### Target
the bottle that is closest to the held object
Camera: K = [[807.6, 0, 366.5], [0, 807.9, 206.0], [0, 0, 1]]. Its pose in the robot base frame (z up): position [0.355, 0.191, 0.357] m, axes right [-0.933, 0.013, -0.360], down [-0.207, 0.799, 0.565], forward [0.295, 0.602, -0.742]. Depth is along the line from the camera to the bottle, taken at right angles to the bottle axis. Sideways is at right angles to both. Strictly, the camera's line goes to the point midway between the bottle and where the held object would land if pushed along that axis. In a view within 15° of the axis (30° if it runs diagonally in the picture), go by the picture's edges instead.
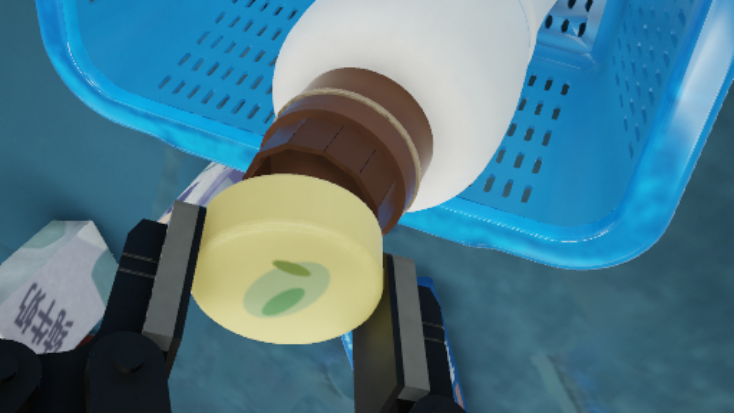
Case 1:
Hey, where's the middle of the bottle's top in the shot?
[309, 208]
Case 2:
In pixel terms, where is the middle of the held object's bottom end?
[290, 237]
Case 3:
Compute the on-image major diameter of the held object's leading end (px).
184
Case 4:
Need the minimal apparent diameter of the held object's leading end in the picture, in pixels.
123
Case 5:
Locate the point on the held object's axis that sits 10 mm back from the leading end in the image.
[287, 272]
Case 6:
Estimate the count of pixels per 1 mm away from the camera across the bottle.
3.1
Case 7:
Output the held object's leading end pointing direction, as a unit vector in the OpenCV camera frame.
[0.00, -0.71, 0.70]
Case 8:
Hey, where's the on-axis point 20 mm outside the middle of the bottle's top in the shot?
[270, 262]
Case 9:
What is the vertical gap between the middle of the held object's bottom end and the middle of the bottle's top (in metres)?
0.011
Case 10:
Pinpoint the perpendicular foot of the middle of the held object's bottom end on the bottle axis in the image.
[288, 236]
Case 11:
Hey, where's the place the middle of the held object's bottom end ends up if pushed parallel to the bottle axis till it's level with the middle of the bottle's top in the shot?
[311, 209]
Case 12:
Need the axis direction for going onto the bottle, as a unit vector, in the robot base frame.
[0.00, 0.00, -1.00]
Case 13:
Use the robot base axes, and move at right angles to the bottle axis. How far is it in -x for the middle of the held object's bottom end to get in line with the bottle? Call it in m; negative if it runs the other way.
0.000
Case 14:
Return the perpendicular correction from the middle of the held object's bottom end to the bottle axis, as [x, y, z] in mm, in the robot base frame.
[0.5, 0.0, 0.0]
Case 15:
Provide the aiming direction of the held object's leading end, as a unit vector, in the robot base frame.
[0.35, -0.15, -0.92]
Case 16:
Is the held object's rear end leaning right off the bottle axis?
yes
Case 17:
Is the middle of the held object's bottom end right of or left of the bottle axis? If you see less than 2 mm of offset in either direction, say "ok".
ok
